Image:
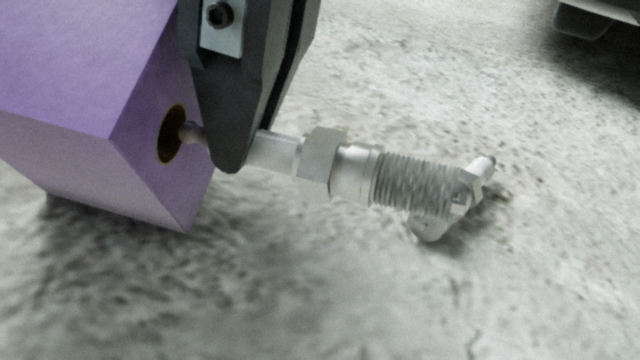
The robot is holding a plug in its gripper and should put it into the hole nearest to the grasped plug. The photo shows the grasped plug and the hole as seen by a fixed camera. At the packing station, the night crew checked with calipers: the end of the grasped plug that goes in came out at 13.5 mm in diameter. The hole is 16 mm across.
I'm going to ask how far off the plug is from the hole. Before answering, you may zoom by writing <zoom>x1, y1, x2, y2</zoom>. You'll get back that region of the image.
<zoom>120, 20, 340, 240</zoom>
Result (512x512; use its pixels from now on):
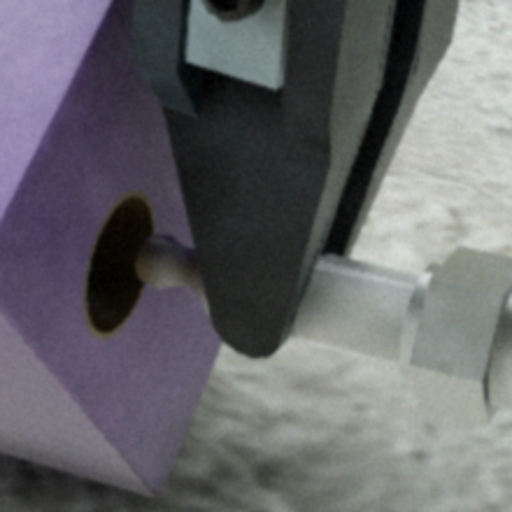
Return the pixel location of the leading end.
(148, 257)
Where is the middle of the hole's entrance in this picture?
(121, 265)
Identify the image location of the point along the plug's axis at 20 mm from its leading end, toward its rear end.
(305, 295)
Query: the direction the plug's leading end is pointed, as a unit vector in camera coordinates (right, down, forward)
[-0.94, -0.23, 0.23]
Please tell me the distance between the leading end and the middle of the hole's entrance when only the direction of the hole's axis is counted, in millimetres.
1.4
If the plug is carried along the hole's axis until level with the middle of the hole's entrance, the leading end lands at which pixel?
(137, 254)
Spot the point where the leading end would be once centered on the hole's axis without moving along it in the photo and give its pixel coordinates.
(133, 268)
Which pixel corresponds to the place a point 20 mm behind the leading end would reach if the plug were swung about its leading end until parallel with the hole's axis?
(310, 302)
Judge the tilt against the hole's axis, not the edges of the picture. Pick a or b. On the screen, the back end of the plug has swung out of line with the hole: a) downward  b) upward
b
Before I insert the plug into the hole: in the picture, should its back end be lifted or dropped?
Dropped
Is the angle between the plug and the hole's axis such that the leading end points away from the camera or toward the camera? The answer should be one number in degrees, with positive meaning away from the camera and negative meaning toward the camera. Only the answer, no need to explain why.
+7
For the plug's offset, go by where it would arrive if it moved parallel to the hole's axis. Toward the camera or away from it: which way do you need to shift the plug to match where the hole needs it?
Toward
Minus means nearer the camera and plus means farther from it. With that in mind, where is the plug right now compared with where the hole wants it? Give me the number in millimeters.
+3.7 mm
